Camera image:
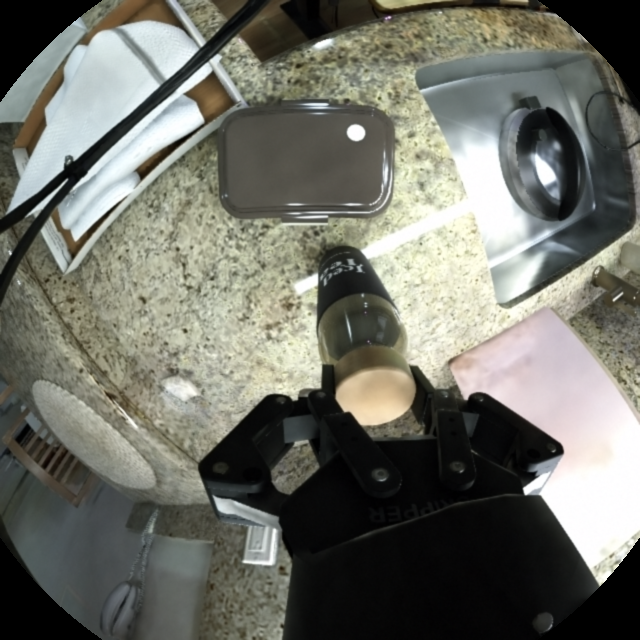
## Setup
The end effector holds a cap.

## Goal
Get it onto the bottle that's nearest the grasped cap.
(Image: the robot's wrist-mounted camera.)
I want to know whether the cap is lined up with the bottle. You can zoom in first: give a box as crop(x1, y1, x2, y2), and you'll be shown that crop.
crop(280, 290, 420, 430)
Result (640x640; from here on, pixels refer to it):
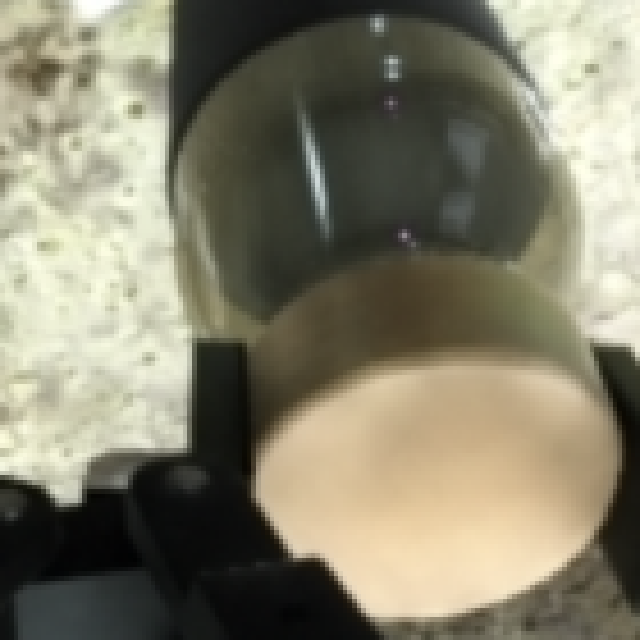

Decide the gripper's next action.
It's lined up and straight, so guide it straight on.

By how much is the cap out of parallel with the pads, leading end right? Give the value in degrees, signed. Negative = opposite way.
0
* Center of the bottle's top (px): (408, 369)
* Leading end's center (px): (413, 394)
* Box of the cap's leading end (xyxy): [233, 248, 588, 516]
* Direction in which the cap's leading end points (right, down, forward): [0.03, -0.49, 0.87]
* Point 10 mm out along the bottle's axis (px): (419, 416)
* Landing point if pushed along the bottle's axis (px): (408, 372)
